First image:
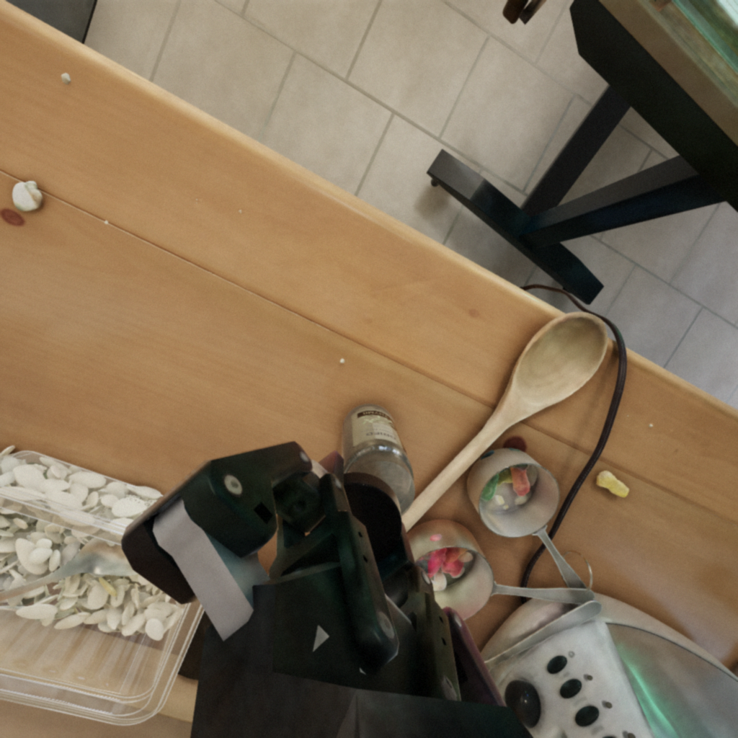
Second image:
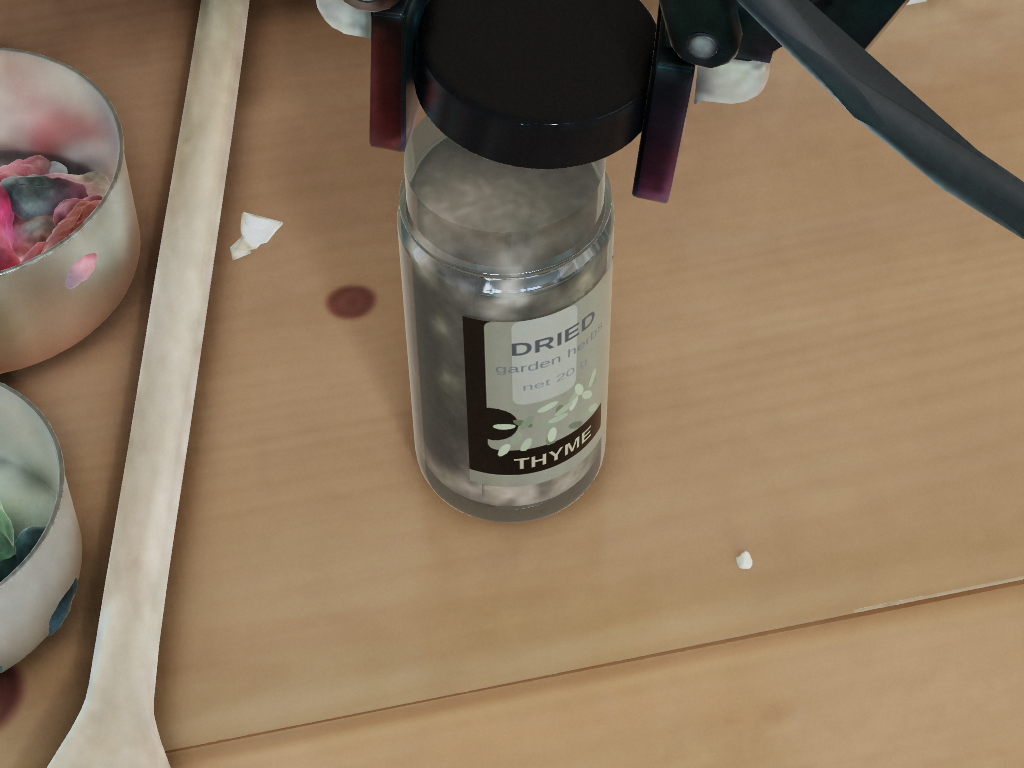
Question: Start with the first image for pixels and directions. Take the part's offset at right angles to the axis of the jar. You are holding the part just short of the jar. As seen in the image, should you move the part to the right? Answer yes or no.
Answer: Yes

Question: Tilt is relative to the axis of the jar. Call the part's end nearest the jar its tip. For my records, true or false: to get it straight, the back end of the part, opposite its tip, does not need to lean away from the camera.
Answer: False

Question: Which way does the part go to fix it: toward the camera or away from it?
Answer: Toward the camera, 5 mm.

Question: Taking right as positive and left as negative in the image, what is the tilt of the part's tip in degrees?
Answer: 4°

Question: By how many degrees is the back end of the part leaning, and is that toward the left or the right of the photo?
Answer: 4°, toward the left.

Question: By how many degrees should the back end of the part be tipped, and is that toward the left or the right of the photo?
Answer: 4°, toward the right.
